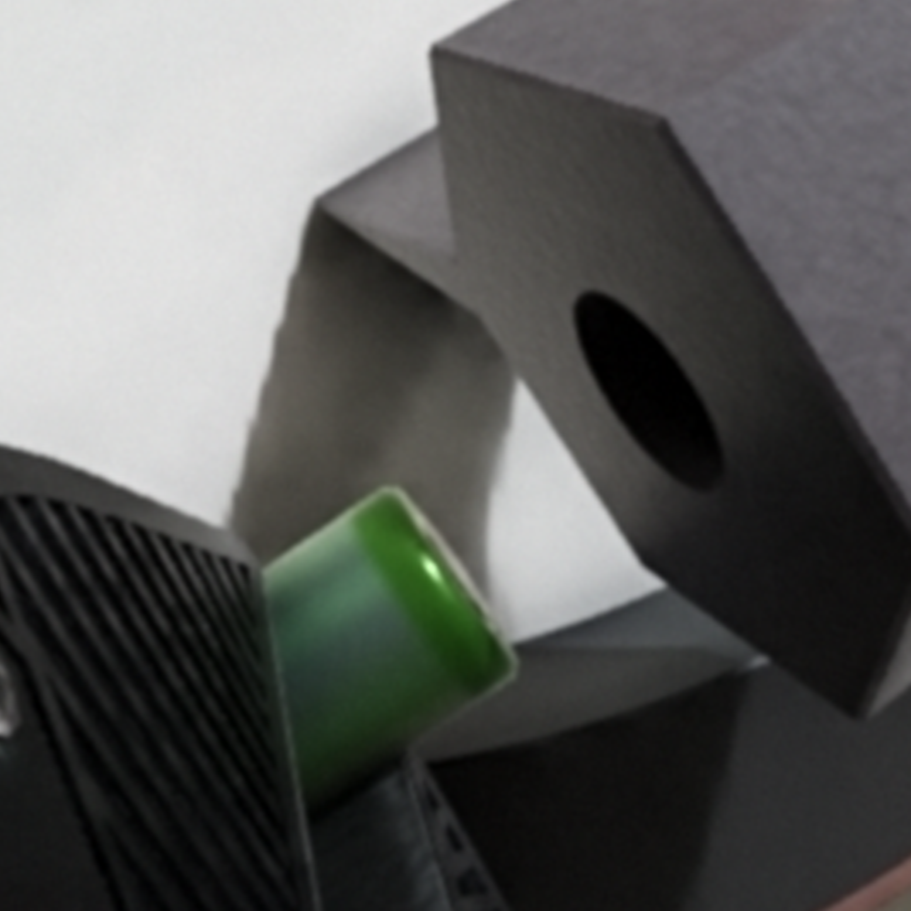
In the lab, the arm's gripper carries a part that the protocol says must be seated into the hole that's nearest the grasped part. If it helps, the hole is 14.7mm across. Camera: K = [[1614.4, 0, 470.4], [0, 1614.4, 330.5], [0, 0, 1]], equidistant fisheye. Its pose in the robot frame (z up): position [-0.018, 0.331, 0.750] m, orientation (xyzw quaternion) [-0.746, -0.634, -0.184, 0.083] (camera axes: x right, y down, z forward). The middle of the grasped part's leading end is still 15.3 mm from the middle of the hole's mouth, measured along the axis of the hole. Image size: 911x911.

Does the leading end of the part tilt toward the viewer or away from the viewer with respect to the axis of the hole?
toward
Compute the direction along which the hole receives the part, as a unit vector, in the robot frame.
[-0.36, 0.93, 0.00]
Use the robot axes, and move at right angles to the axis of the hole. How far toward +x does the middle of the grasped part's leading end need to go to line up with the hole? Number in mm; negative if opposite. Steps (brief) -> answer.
Move toward the bottom of the picture ≈ -2.6 mm, along [0.85, 0.33, 0.40]
Move away from the viewer ≈ -3.0 mm, along [0.37, 0.15, -0.92]
x: -2.6 × 0.85 + -3.0 × 0.37 = -3.3 mm
So: -3.3
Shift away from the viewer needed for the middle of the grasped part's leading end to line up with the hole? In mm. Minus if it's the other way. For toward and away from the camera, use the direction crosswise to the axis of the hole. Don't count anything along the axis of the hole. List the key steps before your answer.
Leading end at (461, 573), hole at (647, 393)
Gap along the axis ≈ 15.3 mm
Pushed straight in, it lands at (657, 437)
Its miss has a component of 16.0 px away from the viewer
Scale that way ≈ 5.35 px/mm
Offset = 16.0 / 5.35 = 3.0 mm
So: -3.0
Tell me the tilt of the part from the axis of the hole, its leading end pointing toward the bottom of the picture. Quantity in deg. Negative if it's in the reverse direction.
0
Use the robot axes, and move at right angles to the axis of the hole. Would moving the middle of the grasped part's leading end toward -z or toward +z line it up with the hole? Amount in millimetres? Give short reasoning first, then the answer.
Move toward the bottom of the picture ≈ -2.6 mm, along [0.85, 0.33, 0.40]
Move away from the viewer ≈ -3.0 mm, along [0.37, 0.15, -0.92]
z: -2.6 × 0.4 + -3.0 × -0.92 = 1.7 mm
So: 1.7 mm +z
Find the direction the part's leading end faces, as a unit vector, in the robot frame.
[-0.45, 0.87, 0.23]
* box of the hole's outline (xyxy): [574, 291, 724, 493]
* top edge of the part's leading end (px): (396, 478)
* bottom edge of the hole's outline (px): (715, 492)
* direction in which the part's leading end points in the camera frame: [0.82, -0.57, 0.03]
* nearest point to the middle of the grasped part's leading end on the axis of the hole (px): (444, 532)
